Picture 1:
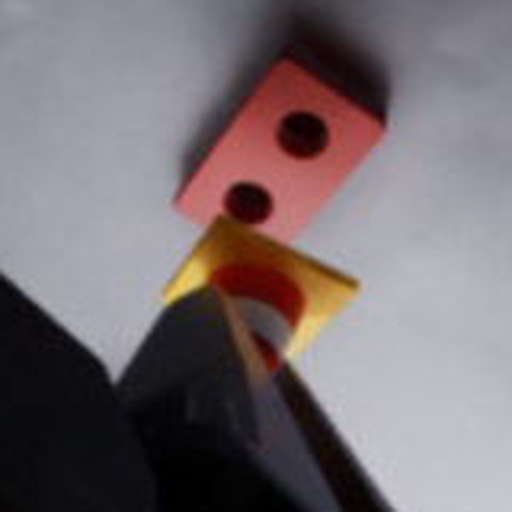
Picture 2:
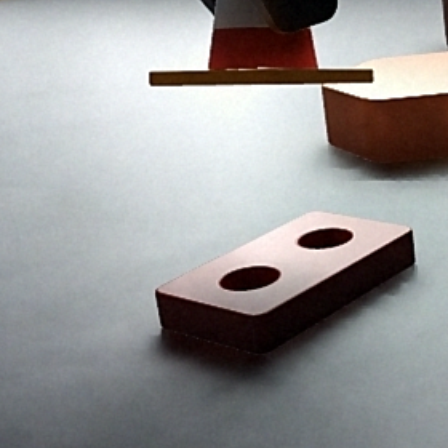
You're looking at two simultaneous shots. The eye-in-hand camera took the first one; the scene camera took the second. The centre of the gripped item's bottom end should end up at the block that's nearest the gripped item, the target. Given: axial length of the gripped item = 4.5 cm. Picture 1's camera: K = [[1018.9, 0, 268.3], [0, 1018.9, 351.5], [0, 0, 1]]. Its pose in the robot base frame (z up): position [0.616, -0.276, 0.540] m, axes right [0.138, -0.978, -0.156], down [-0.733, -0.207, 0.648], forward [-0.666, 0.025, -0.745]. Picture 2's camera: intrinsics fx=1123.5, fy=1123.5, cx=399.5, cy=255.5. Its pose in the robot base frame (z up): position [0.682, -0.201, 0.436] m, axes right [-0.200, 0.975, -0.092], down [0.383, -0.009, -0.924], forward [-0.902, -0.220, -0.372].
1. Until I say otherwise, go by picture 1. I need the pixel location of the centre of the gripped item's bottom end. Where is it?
(258, 286)
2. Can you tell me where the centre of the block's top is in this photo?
(274, 170)
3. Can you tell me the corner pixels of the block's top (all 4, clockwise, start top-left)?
(278, 52), (390, 128), (271, 270), (169, 208)
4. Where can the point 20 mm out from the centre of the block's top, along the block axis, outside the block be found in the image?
(258, 225)
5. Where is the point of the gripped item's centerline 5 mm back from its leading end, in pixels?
(251, 307)
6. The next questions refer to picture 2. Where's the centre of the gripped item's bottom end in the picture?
(263, 84)
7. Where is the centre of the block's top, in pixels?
(288, 257)
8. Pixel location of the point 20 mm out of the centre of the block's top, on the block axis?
(272, 148)
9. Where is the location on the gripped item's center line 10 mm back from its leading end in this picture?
(261, 25)
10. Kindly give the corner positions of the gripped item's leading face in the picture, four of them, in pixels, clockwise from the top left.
(145, 86), (253, 84), (376, 83), (276, 85)
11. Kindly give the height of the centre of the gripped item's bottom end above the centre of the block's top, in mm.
29.5
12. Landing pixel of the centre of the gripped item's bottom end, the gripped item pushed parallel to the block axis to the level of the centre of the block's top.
(286, 243)
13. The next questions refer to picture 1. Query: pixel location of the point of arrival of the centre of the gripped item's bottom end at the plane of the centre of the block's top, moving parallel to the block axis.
(281, 200)
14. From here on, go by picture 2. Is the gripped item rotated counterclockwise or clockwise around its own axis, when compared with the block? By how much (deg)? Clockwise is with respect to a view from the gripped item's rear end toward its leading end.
4° counterclockwise
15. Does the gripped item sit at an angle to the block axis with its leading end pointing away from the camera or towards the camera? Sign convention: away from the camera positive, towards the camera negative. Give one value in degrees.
-12
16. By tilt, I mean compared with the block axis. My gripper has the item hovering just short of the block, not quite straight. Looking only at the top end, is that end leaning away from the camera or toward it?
Away from the camera.
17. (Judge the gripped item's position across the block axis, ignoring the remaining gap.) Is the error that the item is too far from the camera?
Yes
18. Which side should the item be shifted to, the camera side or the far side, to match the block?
The camera side, 7.0 mm.
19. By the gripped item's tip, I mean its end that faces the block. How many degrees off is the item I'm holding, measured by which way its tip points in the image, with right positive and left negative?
-6°
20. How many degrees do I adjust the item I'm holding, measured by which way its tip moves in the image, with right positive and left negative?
6°
